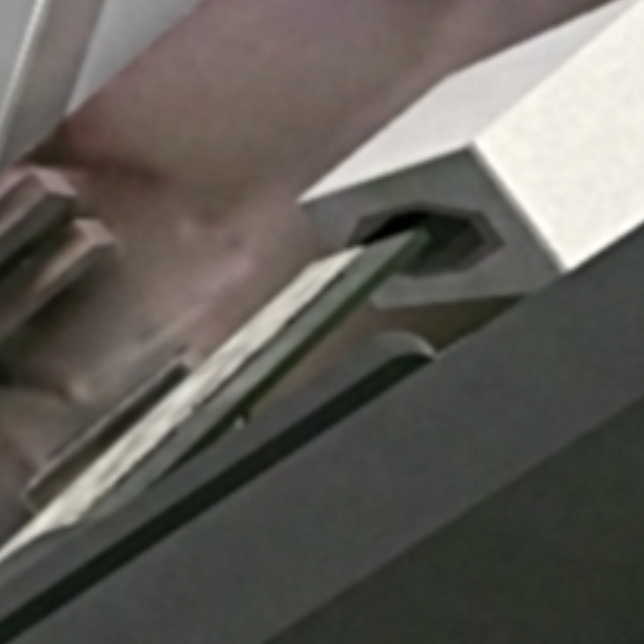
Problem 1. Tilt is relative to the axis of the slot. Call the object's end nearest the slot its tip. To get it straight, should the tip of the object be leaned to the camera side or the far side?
Lean it 6° to the camera side.
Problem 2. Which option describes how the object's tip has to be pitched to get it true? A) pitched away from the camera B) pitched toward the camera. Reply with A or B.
B
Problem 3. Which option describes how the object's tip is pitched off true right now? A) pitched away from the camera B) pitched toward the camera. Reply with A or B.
A
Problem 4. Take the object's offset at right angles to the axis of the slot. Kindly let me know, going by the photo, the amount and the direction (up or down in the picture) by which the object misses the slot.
Up, 3.1 mm
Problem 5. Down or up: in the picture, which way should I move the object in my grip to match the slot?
down
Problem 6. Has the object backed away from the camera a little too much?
No
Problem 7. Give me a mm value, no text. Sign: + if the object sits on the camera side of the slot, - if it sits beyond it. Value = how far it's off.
11.1
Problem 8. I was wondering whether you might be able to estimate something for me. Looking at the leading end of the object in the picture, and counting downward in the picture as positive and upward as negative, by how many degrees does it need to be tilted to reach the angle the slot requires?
+3°
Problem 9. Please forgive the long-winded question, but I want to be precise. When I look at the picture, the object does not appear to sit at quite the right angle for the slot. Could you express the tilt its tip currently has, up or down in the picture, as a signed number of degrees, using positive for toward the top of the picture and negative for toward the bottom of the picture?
+3°
